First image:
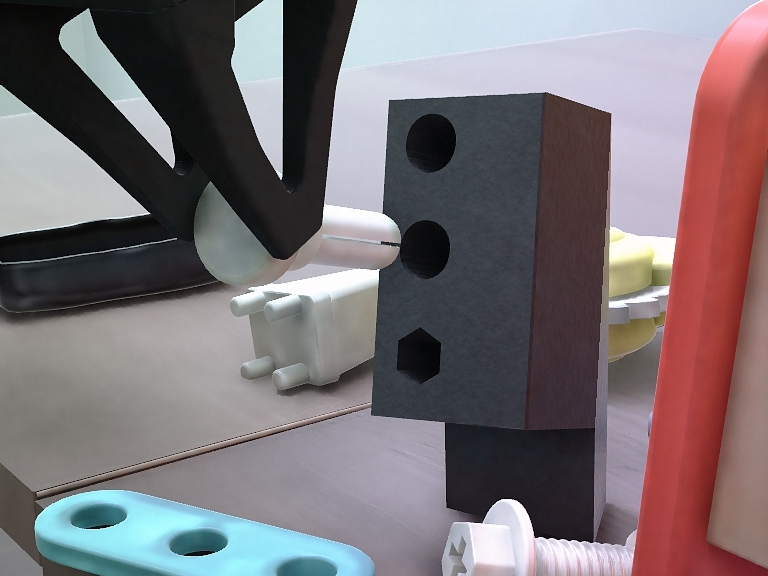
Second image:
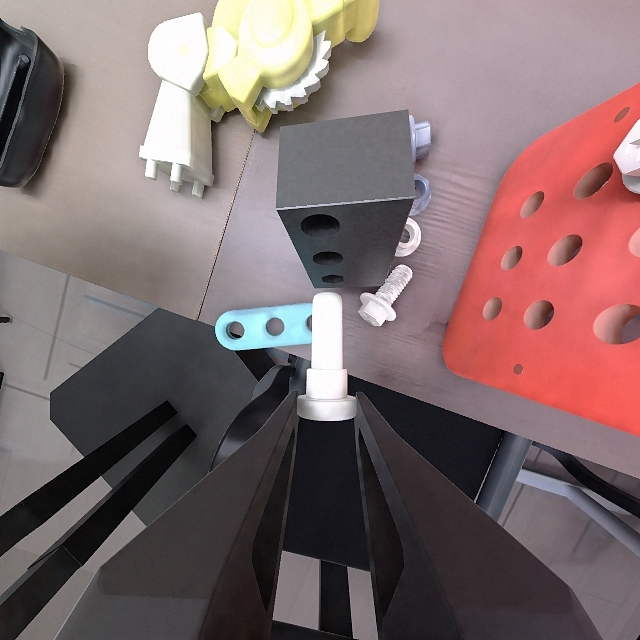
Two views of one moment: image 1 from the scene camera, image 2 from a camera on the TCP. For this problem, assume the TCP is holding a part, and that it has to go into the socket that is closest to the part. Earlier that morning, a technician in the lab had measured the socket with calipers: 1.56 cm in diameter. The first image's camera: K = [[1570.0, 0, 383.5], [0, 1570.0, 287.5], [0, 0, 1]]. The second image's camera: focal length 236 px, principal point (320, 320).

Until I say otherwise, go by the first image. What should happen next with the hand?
It's lined up and straight, so guide it straight in.
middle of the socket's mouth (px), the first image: (424, 249)
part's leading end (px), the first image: (381, 242)
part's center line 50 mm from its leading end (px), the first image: (252, 226)
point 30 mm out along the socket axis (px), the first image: (357, 240)
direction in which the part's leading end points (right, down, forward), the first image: [0.58, 0.05, 0.81]
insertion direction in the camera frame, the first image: [0.57, 0.06, 0.82]
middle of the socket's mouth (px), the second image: (327, 258)
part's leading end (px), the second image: (327, 295)
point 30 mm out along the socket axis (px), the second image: (327, 315)
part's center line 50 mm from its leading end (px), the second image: (326, 401)
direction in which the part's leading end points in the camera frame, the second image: [0.01, -0.98, 0.19]
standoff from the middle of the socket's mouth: 1.96 cm
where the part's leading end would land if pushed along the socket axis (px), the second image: (327, 258)
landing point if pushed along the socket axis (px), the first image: (424, 248)

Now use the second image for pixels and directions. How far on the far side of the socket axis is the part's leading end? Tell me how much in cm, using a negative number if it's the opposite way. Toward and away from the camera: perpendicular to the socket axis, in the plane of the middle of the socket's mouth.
-0.04
